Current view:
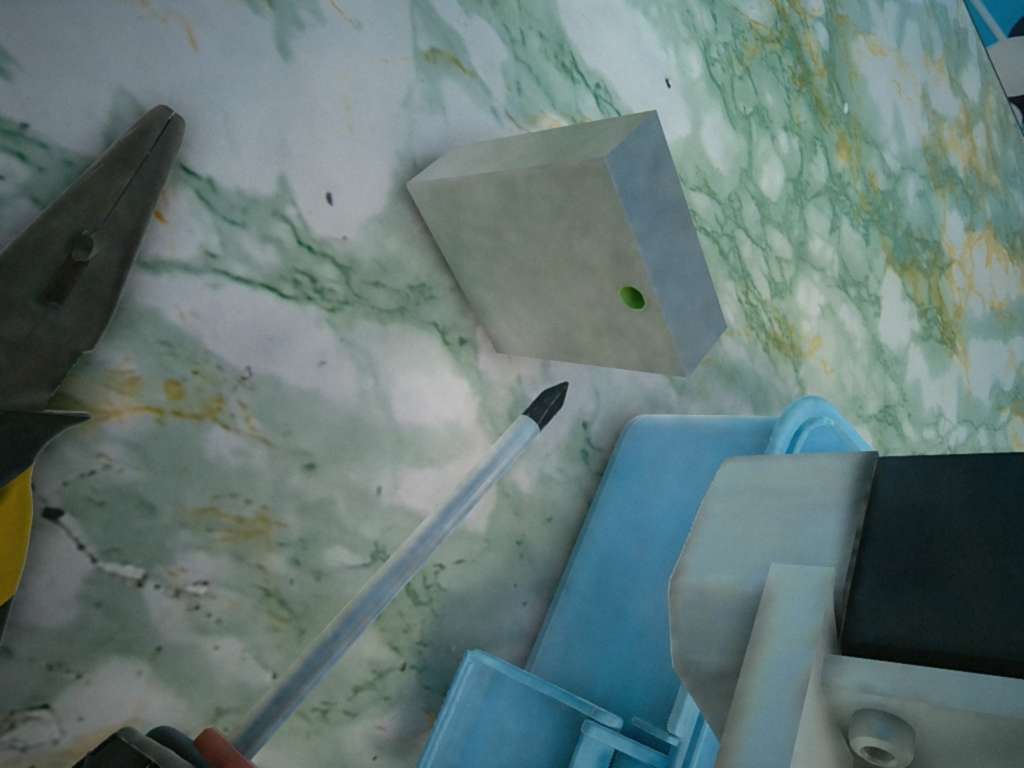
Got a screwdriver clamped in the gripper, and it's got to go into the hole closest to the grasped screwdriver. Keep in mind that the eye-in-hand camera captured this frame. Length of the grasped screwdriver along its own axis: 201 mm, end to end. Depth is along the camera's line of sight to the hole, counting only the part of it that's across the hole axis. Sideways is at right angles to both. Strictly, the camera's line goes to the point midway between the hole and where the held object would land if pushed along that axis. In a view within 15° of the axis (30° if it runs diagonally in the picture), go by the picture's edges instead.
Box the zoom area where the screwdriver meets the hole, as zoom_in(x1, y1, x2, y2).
zoom_in(470, 220, 720, 470)
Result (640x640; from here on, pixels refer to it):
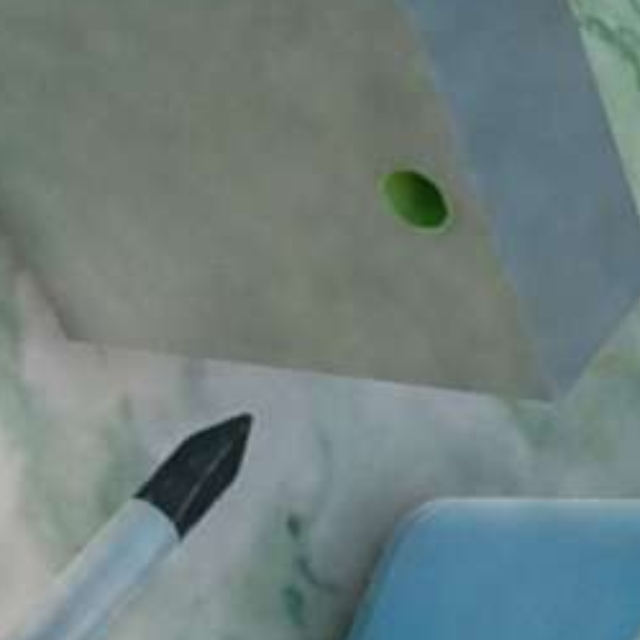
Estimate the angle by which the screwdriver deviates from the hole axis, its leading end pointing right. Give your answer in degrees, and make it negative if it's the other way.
1
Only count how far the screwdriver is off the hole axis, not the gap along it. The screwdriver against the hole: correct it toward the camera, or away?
toward the camera
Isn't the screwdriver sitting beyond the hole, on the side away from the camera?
Yes
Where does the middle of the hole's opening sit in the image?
(415, 199)
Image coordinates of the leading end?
(248, 416)
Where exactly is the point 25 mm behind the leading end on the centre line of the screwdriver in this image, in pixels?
(84, 599)
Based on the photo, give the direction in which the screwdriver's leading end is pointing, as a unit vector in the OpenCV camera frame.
[0.61, -0.63, 0.48]
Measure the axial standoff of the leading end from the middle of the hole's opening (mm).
23.0 mm
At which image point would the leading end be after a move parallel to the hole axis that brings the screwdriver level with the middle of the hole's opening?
(380, 266)
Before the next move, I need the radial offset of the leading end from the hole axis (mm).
11.4 mm
